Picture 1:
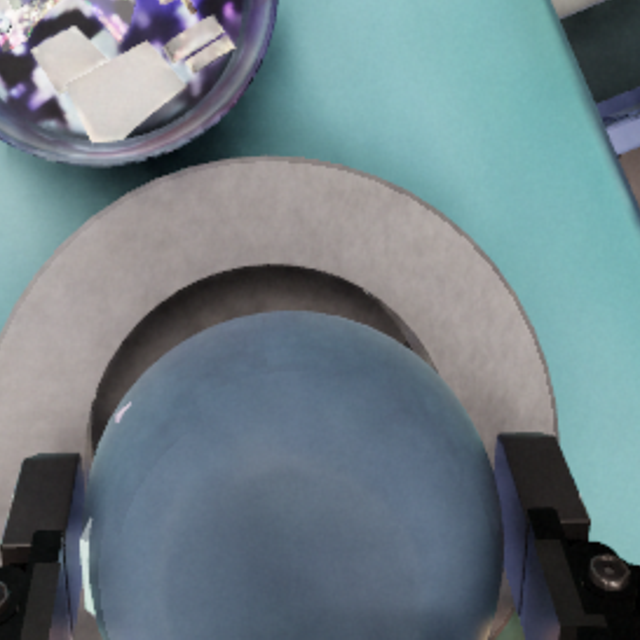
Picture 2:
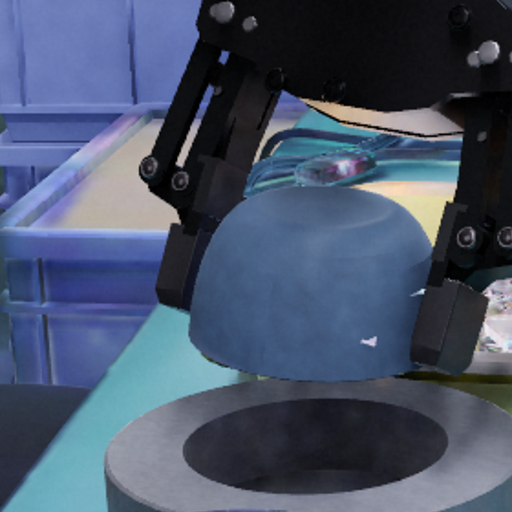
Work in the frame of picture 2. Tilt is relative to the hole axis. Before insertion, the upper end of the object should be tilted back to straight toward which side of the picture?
Left
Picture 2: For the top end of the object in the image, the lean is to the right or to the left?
right
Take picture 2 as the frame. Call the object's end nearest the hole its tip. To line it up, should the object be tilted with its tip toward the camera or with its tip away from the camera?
Tilt it 2° with its tip toward the camera.
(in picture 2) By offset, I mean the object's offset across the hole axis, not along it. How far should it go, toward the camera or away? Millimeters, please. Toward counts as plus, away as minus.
+3.5 mm
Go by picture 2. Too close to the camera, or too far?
Too far.
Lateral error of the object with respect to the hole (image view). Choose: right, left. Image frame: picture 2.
Right
